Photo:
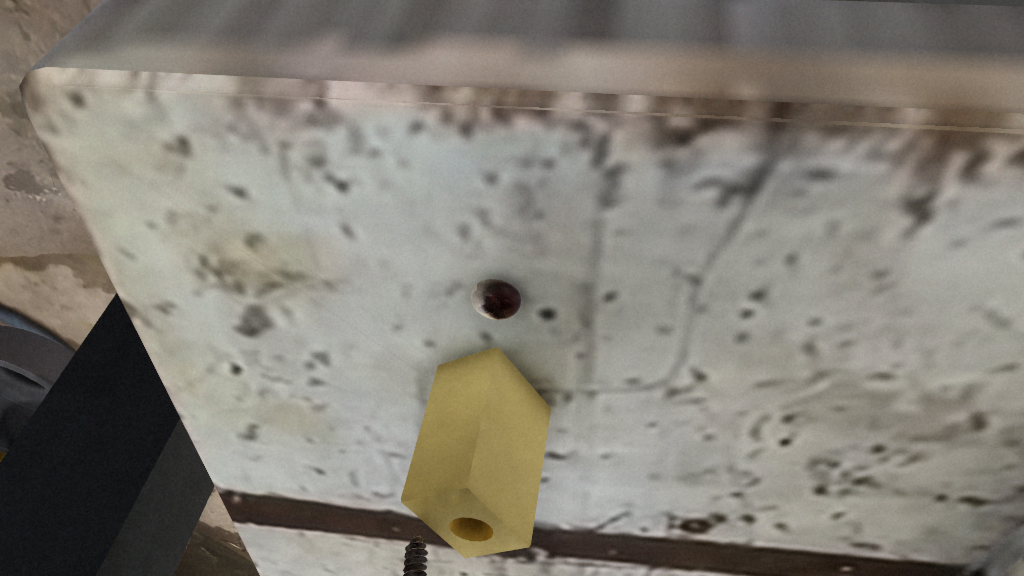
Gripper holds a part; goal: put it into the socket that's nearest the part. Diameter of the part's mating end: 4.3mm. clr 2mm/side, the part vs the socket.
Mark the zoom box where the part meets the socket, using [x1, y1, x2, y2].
[280, 326, 530, 576]
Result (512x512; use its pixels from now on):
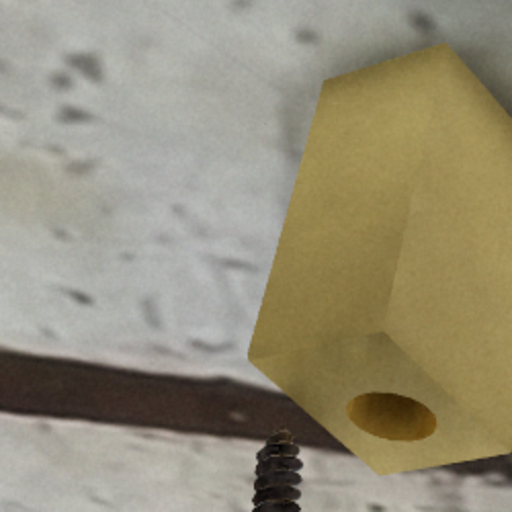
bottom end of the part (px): [280, 429]
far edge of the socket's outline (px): [385, 439]
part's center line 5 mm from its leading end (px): [276, 480]
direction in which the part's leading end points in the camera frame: [-0.01, -0.71, 0.71]
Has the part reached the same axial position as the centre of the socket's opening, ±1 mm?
yes
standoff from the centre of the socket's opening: 0.4 mm
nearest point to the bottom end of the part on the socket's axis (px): [390, 421]
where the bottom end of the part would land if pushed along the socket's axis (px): [281, 425]
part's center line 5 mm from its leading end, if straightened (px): [267, 479]
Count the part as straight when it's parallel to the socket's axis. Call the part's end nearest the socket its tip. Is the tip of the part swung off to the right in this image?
No.
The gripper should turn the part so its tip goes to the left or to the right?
So the tip goes to the right.
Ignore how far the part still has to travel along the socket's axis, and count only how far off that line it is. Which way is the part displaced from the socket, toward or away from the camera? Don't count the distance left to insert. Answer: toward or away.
away
